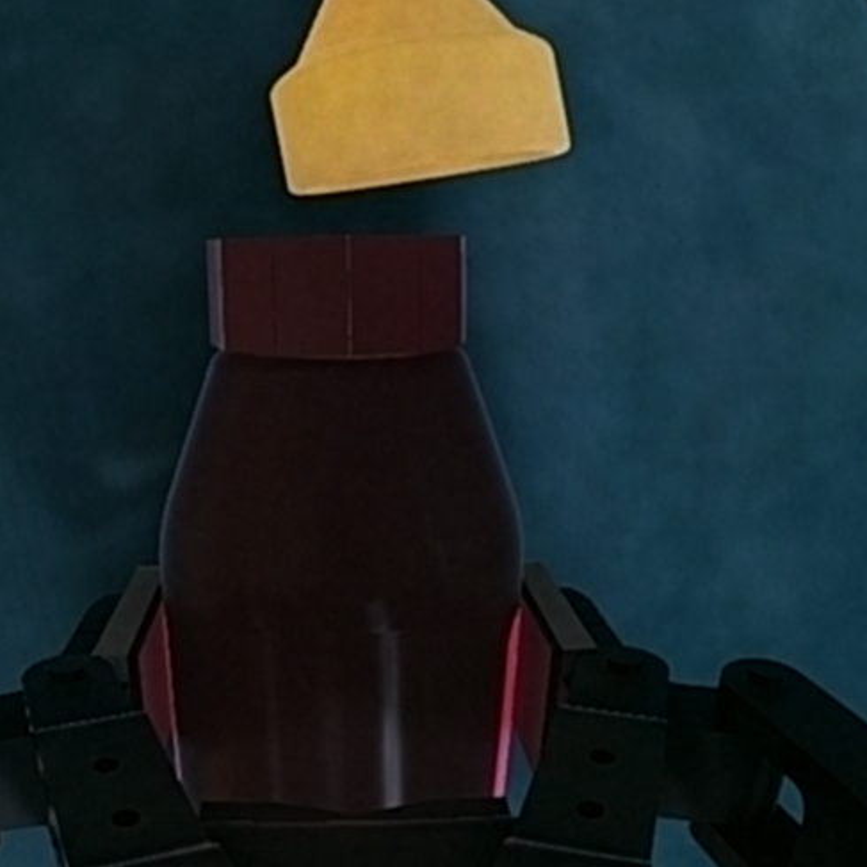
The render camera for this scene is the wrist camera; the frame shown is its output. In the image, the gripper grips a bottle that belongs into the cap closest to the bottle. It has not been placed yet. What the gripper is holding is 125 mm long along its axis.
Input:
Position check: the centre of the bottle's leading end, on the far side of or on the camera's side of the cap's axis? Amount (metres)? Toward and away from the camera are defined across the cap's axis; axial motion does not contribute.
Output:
Hard to tell from this view: probably between 0.0110 m to the camera's side and 0.0040 m to the far side. A closer look or another angle would help.
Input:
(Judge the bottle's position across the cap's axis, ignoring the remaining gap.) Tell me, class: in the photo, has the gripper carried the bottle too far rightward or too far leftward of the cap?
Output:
It has carried it too far leftward.
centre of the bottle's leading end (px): (337, 236)
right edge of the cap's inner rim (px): (554, 153)
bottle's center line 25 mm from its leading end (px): (339, 406)
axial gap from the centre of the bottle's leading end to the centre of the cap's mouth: 0.0075 m
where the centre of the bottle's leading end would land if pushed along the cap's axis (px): (327, 184)
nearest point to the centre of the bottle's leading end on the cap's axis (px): (438, 219)
